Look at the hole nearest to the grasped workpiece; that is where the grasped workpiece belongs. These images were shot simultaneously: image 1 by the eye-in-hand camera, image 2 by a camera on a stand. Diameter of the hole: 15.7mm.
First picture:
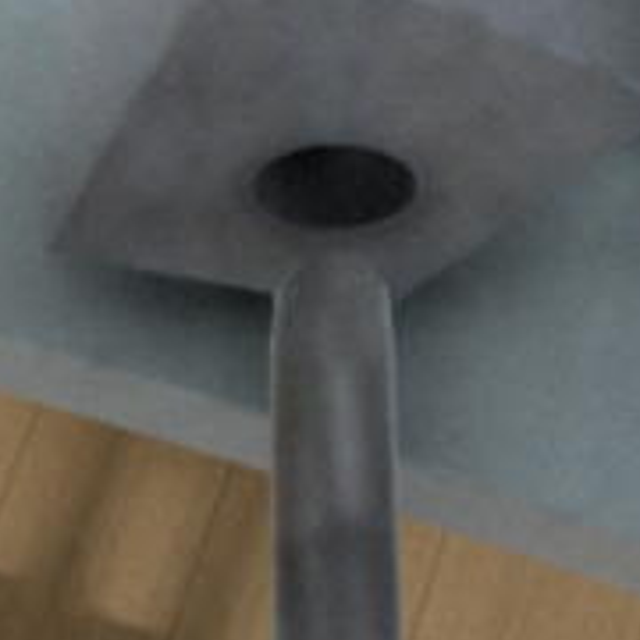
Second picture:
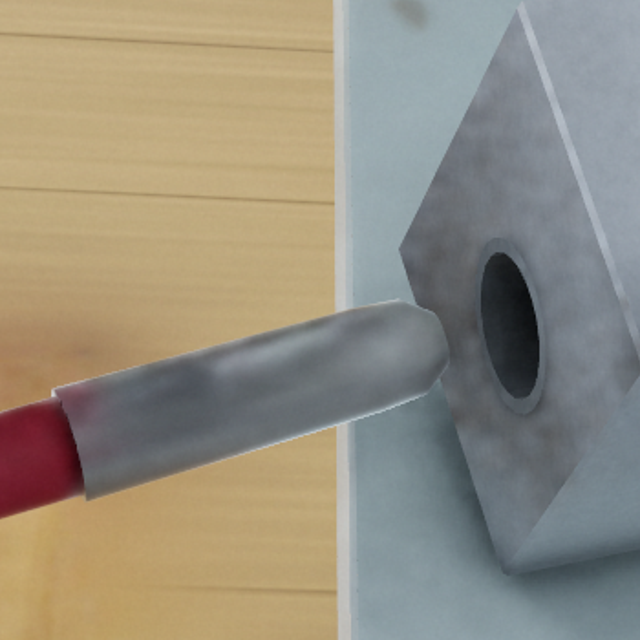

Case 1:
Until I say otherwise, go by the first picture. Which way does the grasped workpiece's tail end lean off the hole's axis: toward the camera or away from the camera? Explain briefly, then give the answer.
If it were straight, the grasped workpiece would be seen about 62° from end-on
It's seen about 70° from end-on
Its tail end leans 70 - 62 = 8° away from the camera, so its leading end points toward the camera
Final answer: away
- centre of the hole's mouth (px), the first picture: [334, 189]
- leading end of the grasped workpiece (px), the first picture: [331, 256]
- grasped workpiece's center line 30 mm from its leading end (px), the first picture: [335, 573]
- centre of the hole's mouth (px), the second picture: [509, 326]
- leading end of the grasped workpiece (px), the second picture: [444, 337]
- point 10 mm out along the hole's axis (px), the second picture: [421, 340]
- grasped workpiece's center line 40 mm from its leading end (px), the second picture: [75, 444]
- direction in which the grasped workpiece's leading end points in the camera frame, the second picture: [0.91, -0.27, 0.30]
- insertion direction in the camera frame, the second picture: [0.91, -0.16, 0.39]
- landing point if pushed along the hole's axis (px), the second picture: [507, 327]
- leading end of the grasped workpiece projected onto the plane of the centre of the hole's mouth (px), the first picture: [330, 191]
